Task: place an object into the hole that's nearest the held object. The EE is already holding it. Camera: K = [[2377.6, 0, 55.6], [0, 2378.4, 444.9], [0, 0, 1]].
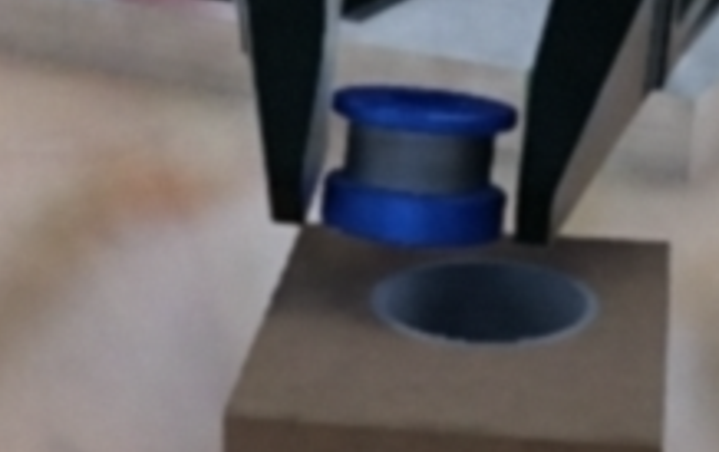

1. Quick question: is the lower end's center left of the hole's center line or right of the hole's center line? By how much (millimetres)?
8.2 mm left

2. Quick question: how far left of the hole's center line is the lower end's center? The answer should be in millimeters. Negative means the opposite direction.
8.2

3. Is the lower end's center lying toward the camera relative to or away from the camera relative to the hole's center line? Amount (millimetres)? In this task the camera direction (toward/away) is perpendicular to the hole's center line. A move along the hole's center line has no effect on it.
2.4 mm away

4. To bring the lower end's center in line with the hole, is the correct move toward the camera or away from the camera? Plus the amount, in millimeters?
2.4 mm toward

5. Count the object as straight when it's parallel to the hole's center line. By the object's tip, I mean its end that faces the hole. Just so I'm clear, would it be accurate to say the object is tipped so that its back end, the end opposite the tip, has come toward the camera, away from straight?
No

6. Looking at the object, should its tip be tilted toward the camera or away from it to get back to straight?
away

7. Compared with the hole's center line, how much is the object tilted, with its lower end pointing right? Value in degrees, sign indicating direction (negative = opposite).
-5

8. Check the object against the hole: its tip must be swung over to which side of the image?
Right

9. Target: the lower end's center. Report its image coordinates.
(410, 227)

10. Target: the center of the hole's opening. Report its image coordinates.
(483, 301)

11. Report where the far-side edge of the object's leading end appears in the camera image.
(410, 210)

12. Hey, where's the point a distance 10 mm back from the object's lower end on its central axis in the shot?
(421, 137)

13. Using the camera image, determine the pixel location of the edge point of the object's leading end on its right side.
(502, 237)

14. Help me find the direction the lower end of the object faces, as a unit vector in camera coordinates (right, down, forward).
[-0.08, 0.95, 0.29]

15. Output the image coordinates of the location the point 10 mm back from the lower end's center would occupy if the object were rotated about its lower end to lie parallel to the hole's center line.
(413, 140)

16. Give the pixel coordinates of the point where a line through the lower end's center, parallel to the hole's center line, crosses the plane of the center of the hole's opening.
(408, 290)
